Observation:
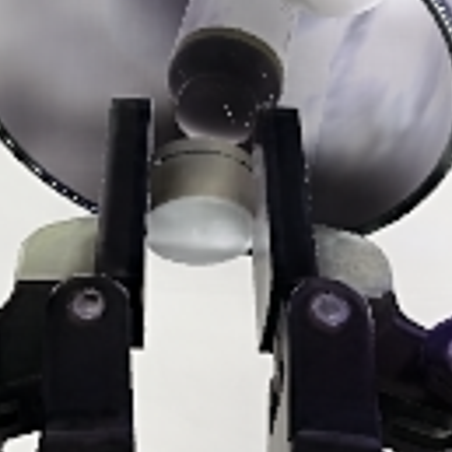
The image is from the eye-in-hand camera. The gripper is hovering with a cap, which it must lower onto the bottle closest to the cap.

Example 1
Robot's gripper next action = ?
Tilt the cap's back end 12.2° left, pivoting on its leading end. Move the cap 1.6 mm away from the camera. Then slide it straight on.
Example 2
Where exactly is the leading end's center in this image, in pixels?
[199, 174]
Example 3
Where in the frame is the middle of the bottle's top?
[214, 118]
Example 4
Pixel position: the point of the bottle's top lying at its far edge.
[207, 144]
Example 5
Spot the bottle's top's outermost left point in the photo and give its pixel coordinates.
[175, 107]
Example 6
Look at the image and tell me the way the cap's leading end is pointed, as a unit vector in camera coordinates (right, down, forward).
[0.00, -0.73, 0.69]
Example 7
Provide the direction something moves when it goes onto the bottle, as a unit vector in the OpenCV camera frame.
[0.21, -0.70, 0.69]
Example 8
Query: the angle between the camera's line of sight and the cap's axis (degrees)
50.9°
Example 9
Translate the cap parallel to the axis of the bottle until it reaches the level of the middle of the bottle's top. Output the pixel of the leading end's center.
[215, 113]
